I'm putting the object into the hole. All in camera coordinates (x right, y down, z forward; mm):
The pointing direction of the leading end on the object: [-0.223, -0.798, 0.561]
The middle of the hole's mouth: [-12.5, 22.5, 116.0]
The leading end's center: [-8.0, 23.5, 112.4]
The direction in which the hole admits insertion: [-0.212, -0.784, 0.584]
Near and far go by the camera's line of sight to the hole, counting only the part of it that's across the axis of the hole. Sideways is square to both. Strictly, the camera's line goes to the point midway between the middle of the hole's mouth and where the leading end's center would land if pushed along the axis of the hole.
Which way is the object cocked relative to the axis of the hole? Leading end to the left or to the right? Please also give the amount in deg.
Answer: Left, 0.6°
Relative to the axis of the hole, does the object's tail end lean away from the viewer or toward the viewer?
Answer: Away
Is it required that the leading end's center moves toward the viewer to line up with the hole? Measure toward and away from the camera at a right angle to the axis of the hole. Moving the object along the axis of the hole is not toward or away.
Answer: No
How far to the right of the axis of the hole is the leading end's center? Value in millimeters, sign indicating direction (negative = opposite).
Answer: 4
